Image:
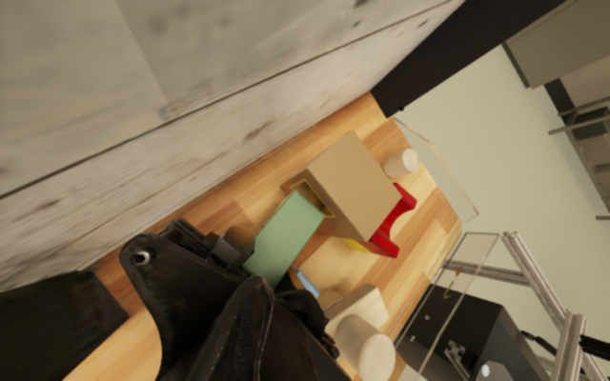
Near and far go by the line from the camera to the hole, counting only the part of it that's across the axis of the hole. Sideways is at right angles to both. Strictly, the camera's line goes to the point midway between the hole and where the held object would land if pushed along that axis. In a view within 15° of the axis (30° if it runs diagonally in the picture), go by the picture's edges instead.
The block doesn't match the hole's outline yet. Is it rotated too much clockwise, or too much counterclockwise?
It's rotated too much counterclockwise.

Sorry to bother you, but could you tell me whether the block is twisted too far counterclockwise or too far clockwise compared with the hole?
Counterclockwise

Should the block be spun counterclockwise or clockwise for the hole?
Clockwise

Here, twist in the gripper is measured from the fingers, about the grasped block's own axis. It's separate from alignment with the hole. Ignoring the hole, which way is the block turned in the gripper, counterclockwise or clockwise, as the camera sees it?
It's turned counterclockwise in the gripper.

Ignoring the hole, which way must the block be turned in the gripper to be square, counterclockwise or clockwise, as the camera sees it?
It must be turned clockwise in the gripper.

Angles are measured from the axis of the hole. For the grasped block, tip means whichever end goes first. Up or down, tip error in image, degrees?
Up 7°

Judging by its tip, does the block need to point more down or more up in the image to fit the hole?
down
